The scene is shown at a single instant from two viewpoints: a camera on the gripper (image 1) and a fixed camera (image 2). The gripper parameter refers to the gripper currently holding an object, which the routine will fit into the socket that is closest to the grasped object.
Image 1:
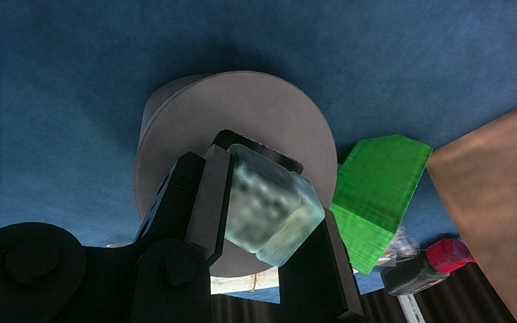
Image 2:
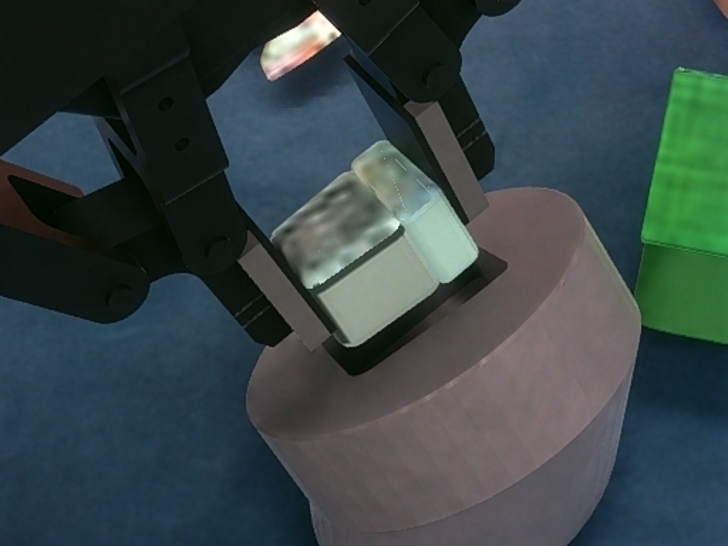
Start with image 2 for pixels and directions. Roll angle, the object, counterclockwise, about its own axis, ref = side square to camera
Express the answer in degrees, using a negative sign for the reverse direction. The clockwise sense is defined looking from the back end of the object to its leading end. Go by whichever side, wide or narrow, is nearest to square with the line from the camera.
5
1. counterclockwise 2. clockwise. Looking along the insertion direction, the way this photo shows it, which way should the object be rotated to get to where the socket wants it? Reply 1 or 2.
1
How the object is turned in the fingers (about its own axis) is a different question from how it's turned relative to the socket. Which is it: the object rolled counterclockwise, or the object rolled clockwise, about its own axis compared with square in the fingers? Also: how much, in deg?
Clockwise, 1°
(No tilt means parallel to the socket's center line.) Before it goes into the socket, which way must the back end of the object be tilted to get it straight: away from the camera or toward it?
The back end must be tilted 18° away from the camera.
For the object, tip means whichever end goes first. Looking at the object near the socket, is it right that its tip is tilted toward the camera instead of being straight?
No
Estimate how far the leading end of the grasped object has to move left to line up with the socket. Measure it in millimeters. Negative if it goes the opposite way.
0
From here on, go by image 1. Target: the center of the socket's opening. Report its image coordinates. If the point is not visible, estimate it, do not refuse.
(247, 180)
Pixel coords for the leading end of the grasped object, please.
(254, 185)
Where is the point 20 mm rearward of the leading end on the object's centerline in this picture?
(261, 219)
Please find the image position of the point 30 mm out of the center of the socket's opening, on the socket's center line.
(280, 207)
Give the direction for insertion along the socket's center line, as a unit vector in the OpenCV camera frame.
[-0.34, -0.18, 0.92]
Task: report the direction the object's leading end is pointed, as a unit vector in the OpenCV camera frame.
[-0.12, -0.41, 0.90]
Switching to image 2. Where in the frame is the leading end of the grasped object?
(392, 278)
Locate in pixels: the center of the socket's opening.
(409, 304)
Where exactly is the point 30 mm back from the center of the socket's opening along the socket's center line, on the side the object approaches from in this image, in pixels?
(331, 186)
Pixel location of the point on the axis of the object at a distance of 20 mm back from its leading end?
(347, 213)
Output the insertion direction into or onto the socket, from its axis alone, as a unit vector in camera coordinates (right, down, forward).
[0.51, 0.77, 0.38]
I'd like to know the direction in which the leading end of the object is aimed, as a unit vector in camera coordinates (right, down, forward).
[0.45, 0.62, 0.64]
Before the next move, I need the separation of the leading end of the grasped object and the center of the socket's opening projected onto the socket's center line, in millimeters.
7 mm
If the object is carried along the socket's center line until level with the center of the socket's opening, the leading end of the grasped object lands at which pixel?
(410, 304)
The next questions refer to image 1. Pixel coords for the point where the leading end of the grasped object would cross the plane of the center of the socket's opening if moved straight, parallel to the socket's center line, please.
(248, 181)
